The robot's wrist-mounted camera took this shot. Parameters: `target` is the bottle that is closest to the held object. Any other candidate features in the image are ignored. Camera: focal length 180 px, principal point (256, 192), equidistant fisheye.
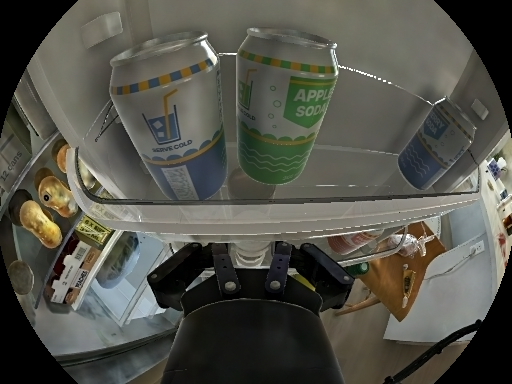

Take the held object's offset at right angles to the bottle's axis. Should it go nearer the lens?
No
